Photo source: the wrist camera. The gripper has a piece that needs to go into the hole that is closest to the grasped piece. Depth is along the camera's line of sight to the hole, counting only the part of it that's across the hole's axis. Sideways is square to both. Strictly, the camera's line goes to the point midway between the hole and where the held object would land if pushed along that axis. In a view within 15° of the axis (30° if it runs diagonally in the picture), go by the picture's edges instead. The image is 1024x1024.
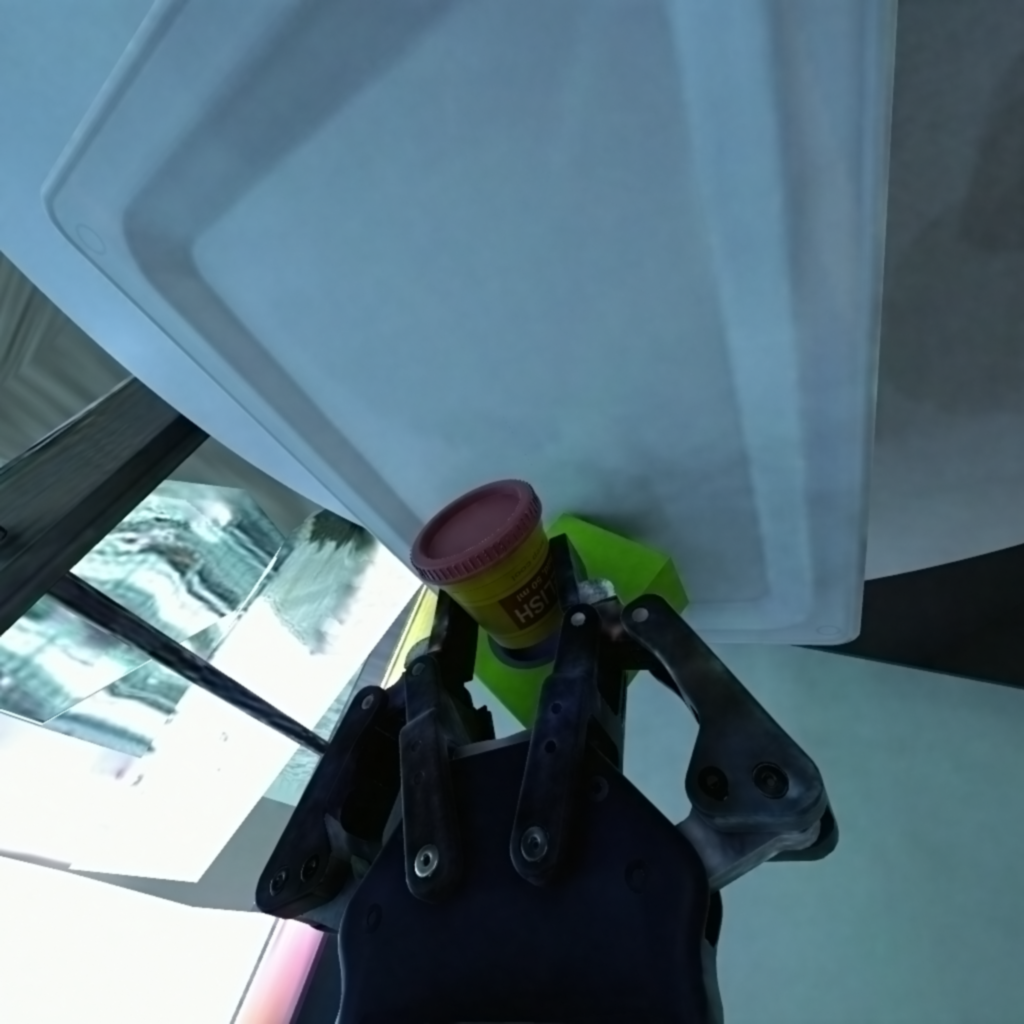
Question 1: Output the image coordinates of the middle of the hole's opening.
(534, 616)
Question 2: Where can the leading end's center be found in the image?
(530, 613)
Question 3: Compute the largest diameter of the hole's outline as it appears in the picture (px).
94
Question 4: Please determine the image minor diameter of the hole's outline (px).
72
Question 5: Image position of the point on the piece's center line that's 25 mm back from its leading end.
(502, 569)
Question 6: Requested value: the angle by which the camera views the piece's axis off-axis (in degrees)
52
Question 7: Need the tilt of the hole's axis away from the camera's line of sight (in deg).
40
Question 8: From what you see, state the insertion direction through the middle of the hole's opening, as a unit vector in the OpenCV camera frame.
[0.46, 0.65, 0.60]
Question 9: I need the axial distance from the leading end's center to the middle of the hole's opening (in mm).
16.8
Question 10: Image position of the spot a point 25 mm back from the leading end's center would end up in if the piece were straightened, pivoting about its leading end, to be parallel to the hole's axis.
(501, 579)
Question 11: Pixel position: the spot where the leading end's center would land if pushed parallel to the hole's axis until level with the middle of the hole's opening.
(547, 632)
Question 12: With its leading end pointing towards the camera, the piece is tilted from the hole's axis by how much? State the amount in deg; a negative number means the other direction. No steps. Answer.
+11
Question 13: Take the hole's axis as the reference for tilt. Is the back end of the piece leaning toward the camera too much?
No
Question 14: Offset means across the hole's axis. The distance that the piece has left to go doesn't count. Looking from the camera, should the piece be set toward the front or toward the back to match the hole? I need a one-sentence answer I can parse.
It should be set toward the back.
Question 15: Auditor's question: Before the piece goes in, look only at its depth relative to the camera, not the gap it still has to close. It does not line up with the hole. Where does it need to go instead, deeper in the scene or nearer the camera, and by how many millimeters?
Deeper in the scene, 11.4 mm
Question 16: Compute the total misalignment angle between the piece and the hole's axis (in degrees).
12
